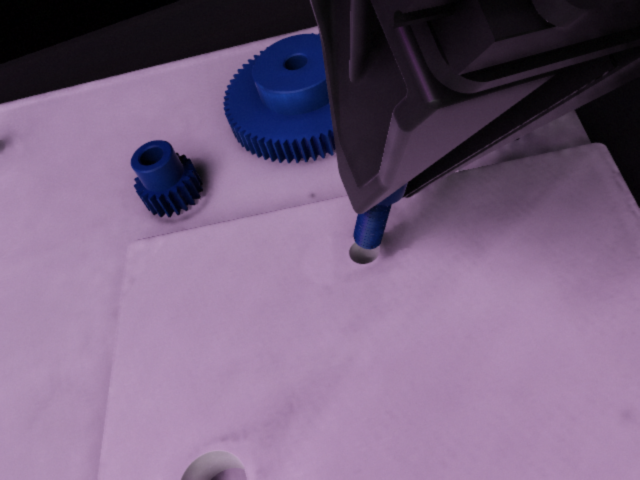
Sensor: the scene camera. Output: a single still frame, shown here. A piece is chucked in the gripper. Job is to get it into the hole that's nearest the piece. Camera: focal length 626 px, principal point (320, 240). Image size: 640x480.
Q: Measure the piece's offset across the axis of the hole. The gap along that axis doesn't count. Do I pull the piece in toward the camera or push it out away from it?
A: Push it out away from the camera, 2.5 mm.
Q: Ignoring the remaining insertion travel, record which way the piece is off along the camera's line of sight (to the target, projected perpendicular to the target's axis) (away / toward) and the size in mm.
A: Toward, 2.5 mm
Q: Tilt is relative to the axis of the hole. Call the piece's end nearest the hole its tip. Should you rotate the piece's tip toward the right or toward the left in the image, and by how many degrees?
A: Toward the right, 18°
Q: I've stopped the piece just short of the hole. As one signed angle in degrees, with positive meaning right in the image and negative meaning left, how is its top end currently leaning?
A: 18°
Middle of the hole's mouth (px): (364, 250)
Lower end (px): (367, 237)
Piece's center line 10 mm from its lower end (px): (373, 213)
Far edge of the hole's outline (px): (361, 239)
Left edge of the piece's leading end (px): (352, 238)
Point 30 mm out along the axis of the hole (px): (345, 181)
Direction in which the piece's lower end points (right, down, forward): [-0.10, 0.63, 0.77]
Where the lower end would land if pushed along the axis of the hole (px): (372, 256)
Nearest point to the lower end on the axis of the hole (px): (359, 232)
